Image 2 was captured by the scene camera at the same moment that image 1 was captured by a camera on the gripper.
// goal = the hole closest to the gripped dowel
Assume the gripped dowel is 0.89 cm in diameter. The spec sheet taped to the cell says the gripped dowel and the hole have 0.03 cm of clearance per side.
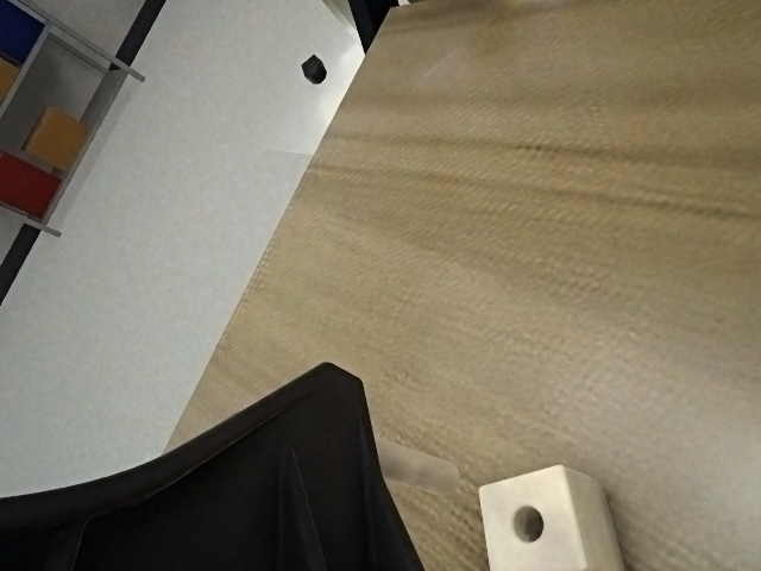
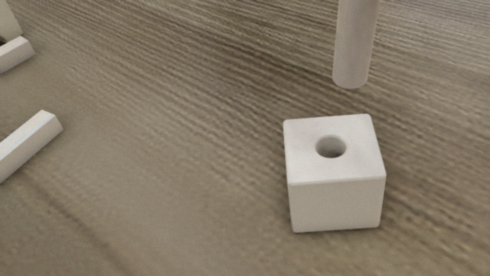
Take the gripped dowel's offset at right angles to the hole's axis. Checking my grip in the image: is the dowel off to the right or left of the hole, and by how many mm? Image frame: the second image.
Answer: Right, 4.9 mm
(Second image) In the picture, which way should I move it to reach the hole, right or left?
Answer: left
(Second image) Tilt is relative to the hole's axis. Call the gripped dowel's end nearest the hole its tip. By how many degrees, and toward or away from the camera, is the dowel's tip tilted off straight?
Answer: 2 degrees, away from the camera.
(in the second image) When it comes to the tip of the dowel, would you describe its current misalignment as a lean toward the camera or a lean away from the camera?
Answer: Away
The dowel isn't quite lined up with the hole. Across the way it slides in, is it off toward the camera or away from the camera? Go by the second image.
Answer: toward
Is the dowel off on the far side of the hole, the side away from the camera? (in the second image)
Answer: No
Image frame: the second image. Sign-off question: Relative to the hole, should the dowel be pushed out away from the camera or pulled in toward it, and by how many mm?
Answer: Out away from the camera, 7.5 mm
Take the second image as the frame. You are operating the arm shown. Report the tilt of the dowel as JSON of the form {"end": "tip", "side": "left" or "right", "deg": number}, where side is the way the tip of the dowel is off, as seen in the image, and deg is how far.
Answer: {"end": "tip", "side": "left", "deg": 4}
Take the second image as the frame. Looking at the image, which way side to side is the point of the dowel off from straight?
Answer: Left
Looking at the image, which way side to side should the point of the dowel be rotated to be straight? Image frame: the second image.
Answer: Right
